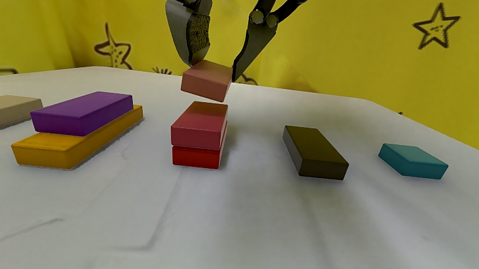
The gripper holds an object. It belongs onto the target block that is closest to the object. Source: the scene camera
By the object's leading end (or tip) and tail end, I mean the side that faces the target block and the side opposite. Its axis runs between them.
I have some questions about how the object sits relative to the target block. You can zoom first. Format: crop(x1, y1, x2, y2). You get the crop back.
crop(120, 40, 230, 150)
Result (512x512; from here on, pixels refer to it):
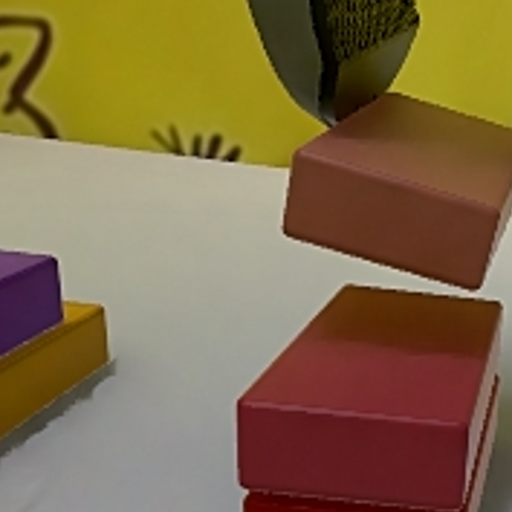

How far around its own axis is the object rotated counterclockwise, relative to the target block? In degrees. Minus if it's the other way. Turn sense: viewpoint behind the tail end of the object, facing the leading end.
-1.5

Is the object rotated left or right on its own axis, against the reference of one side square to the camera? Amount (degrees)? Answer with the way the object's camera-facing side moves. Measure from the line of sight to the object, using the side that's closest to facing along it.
left, 7.4 deg

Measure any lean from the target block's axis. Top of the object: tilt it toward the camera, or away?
Away

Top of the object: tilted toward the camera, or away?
Toward

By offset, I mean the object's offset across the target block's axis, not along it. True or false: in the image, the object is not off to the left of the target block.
True

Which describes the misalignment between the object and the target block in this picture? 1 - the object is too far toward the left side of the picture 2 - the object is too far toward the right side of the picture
2

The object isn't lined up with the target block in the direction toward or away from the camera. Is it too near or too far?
Too far

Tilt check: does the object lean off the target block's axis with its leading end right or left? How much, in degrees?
left, 9.1 deg

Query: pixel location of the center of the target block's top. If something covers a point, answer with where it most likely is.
(394, 340)

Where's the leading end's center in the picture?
(418, 214)

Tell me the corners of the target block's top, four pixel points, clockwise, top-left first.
(341, 281), (505, 299), (471, 426), (229, 400)

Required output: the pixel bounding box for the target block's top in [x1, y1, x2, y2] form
[229, 281, 505, 426]

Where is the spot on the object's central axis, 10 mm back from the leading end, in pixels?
(431, 156)

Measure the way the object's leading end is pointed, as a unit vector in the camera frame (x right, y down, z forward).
[-0.28, 0.84, 0.46]

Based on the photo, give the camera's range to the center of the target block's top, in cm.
14.5 cm

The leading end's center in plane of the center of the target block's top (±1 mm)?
no

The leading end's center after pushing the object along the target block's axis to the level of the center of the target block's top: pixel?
(414, 298)

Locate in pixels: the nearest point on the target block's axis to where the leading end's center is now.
(398, 244)
